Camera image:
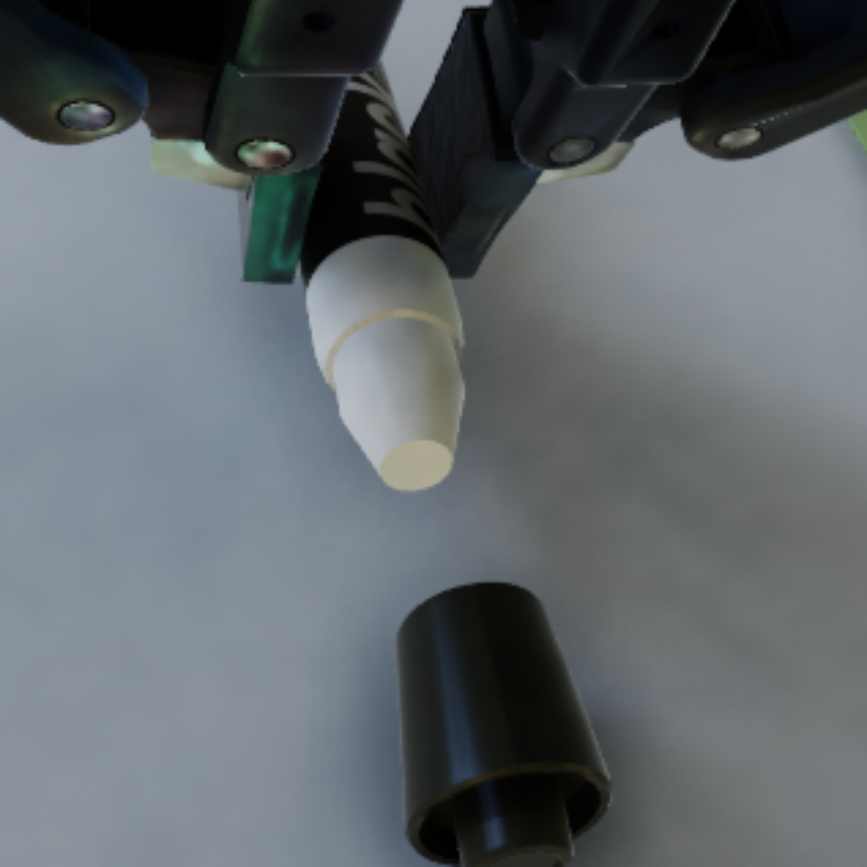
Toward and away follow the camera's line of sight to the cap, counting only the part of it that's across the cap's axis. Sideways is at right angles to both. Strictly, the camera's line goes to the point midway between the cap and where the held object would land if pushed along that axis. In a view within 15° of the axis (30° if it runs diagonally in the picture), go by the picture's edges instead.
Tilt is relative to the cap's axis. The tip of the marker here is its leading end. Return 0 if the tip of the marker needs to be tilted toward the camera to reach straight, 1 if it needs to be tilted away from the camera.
0

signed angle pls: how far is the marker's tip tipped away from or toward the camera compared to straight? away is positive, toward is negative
+2.0°

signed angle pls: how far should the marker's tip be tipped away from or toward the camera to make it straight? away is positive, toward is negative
-2.0°

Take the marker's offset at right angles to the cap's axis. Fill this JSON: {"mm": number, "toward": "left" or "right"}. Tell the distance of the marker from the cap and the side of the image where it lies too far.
{"mm": 1.7, "toward": "left"}

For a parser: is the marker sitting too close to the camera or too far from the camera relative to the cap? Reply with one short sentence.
It is too close to the camera.
